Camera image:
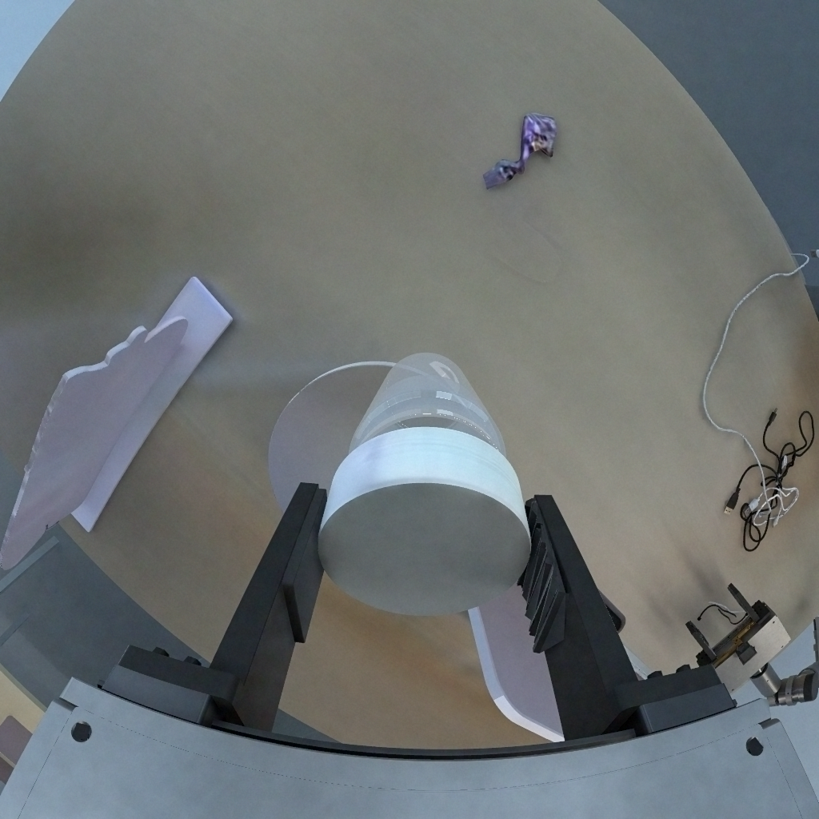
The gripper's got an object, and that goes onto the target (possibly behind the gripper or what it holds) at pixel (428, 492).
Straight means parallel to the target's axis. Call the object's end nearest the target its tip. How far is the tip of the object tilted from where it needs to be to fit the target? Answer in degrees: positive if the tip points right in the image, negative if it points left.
+2°
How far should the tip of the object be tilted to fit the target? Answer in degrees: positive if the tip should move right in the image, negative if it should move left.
-2°
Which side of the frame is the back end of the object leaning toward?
Left
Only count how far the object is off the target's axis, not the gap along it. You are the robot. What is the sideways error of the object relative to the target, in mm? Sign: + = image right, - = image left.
-1 mm
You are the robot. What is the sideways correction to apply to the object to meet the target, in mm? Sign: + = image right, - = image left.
+1 mm
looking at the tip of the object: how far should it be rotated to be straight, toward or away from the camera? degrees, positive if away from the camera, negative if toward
+15°
